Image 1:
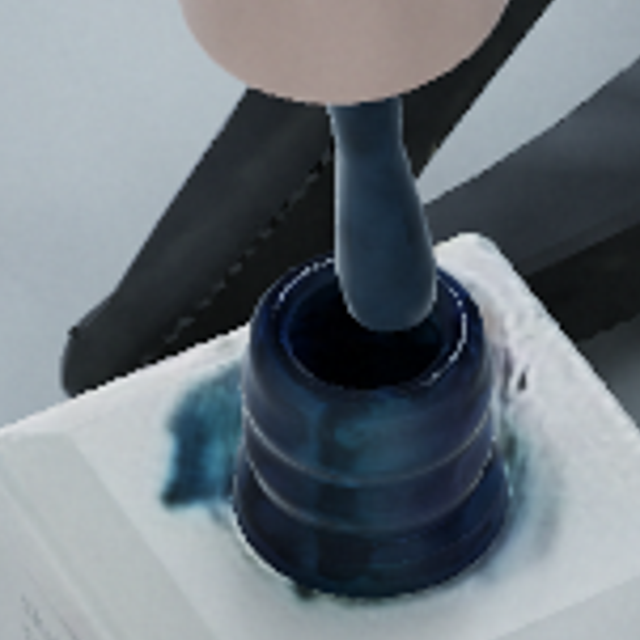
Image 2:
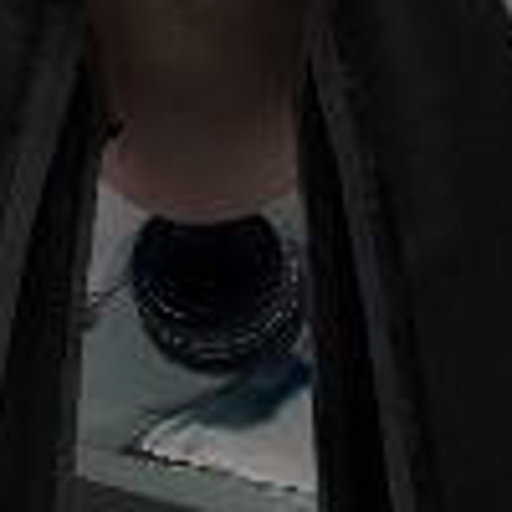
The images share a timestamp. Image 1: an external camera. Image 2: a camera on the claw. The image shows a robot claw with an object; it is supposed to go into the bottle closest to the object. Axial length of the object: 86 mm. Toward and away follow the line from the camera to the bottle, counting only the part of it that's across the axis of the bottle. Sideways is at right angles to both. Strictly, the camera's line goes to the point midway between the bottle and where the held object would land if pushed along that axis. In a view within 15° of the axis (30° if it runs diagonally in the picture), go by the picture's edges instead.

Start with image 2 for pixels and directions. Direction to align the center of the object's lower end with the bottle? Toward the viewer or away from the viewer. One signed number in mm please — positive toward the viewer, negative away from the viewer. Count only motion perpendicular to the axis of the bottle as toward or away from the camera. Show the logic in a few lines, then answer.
Image 2: bottom at (204, 224), bottle at (205, 259)
Image 1: bottom at (392, 309), bottle at (366, 323)
Let g be the gap along the axis, d the offset away from image 2's camera, and s the offset to the right in image 2
s ≈ 1.0 mm
In image 2 it looks 2.5 mm out along the axis: 0.3 g + 0.96 d - 0.01 s = 2.5
In image 1 it looks 0.7 mm out along the axis: 0.67 g - 0.29 d - 0.68 s = 0.7
Solving: g = 2.8 mm, d = 1.7 mm
=> 1.7
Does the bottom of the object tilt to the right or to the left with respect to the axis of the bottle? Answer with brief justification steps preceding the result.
Bottom at (204, 224)
30 mm back along its center line: (202, 85)
If it were straight, that would be at (146, 88)
The difference has a component of 52.1 px to the right
At about 16.54 px/mm, that's 52.1 / 16.54 = 3.1 mm
Its tail end leans asin(3.1 / 30) = 6° that way, so its bottom points to the left
=> Left
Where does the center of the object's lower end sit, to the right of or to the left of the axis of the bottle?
Right
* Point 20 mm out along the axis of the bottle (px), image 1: (360, 34)
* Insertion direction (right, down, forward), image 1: [0.02, 0.67, 0.74]
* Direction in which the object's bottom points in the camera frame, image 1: [0.09, 0.61, 0.79]
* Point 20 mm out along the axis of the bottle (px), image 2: (169, 181)
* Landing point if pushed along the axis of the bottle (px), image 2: (209, 234)
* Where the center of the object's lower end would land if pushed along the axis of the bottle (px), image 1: (393, 347)
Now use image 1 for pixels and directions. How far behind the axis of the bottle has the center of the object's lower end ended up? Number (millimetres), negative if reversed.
-1.6
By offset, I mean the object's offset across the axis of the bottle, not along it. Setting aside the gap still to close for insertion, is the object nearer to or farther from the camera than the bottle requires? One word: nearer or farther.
nearer
